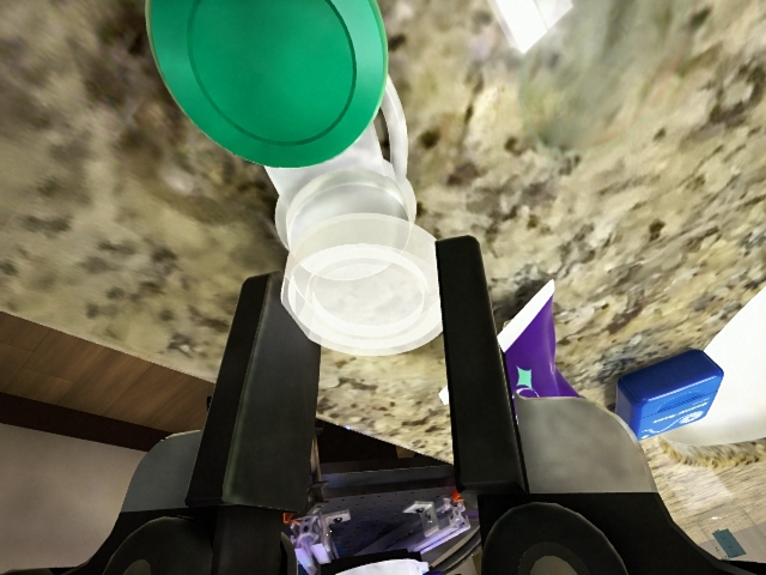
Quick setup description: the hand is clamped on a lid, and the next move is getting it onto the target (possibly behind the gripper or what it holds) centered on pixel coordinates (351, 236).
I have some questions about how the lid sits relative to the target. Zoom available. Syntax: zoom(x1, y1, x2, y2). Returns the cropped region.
zoom(240, 170, 480, 410)
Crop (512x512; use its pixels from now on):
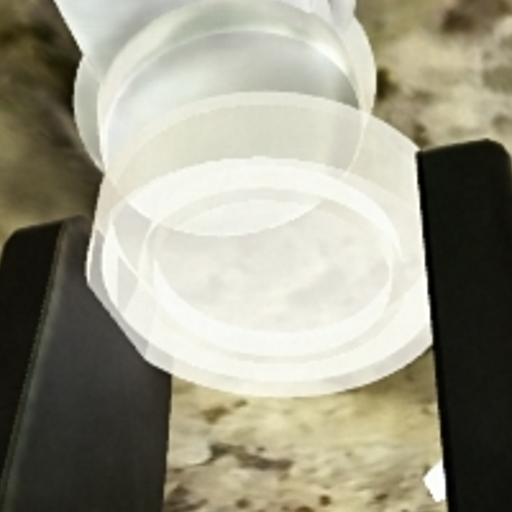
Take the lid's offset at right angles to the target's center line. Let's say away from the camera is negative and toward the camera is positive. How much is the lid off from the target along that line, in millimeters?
-2.4 mm
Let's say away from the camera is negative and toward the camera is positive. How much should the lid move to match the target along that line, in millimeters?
+2.4 mm
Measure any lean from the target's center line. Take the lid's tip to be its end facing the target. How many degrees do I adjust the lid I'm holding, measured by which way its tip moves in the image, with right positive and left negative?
-12°
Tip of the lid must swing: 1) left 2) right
1
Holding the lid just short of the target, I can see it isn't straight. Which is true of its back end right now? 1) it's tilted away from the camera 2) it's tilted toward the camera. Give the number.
1
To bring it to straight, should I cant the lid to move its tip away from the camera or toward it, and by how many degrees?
Tip away from the camera, 3°
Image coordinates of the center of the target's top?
[236, 141]
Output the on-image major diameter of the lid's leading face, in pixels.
354
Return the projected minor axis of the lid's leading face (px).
249
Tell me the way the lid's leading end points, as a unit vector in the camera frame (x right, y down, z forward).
[0.02, -0.73, 0.68]
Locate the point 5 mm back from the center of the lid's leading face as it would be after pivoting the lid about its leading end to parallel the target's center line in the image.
[285, 271]
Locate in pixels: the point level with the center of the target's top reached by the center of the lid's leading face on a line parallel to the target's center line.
[257, 156]
